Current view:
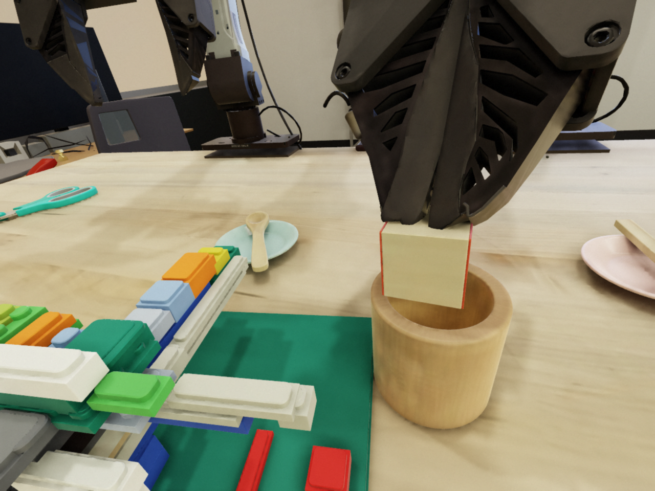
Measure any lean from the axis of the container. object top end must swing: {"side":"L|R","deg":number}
{"side":"R","deg":2}
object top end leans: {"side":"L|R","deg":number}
{"side":"L","deg":2}
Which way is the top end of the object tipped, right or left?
It's tipped left.
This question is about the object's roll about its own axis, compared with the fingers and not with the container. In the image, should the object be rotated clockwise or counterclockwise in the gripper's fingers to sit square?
clockwise
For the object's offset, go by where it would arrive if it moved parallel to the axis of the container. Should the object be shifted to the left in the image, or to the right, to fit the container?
It should be shifted to the right.
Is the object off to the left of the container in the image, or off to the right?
It's off to the left.
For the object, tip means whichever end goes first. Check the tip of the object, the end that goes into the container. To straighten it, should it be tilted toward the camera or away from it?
Away from it
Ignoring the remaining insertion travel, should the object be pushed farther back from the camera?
Yes.
